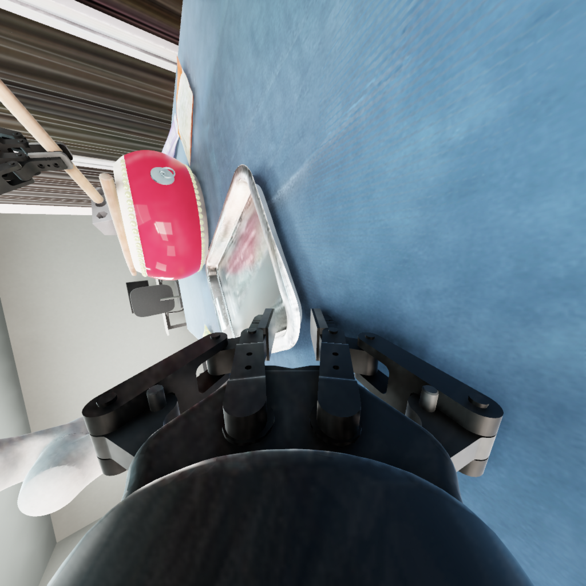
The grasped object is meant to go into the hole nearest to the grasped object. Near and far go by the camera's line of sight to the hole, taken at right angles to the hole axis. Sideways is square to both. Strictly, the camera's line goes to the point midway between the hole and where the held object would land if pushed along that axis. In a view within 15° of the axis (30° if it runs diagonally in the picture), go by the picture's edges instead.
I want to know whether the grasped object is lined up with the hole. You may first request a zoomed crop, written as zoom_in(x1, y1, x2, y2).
zoom_in(50, 140, 150, 240)
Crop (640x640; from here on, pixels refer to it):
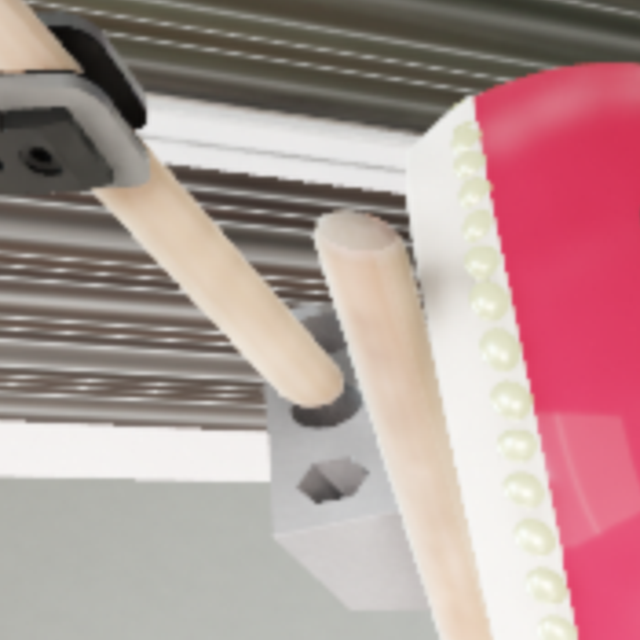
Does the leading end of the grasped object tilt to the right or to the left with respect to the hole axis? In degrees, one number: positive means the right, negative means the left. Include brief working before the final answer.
Leading end at (322, 395)
50 mm back along its center line: (172, 226)
If it were straight, that would be at (171, 228)
The difference has a component of 1.4 px to the right
At about 4.67 px/mm, that's 1.4 / 4.67 = 0.3 mm
Its back end leans asin(0.3 / 50) = 0° that way
So: 0
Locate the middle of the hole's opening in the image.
(326, 405)
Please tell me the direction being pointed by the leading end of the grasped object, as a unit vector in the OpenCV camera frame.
[-0.09, 0.43, 0.90]
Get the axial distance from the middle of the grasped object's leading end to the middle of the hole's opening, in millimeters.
1.2
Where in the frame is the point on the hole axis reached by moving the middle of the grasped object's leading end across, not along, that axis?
(323, 402)
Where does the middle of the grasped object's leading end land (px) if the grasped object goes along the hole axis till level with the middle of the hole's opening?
(325, 398)
